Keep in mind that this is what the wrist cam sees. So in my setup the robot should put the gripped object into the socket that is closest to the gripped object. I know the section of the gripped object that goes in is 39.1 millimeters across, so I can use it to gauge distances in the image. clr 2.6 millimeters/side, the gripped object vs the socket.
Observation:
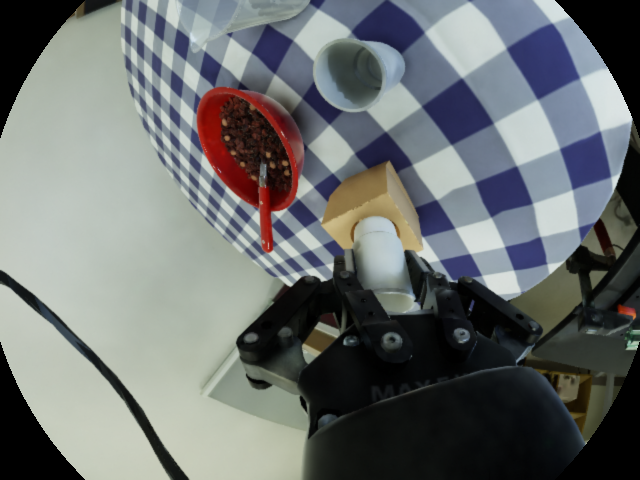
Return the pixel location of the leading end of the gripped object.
(374, 227)
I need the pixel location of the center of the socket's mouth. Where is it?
(375, 236)
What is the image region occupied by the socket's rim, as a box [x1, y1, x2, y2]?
[350, 215, 400, 253]
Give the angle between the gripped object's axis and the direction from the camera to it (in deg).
48 degrees
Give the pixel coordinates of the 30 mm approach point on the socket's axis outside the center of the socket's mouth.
(373, 261)
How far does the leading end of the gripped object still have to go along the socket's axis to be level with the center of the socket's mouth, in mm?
6.5 mm
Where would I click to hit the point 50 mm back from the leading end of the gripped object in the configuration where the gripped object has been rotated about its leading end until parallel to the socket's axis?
(371, 276)
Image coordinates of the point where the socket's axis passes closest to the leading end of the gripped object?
(375, 241)
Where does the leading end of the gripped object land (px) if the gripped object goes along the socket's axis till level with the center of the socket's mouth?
(374, 222)
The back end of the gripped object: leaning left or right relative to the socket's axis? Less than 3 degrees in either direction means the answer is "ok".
Right
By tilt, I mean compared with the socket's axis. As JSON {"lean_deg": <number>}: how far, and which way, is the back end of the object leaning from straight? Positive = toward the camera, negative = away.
{"lean_deg": -8}
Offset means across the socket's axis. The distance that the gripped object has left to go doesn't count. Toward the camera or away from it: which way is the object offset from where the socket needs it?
Toward
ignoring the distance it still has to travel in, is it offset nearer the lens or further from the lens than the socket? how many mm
nearer the lens, 15.1 mm
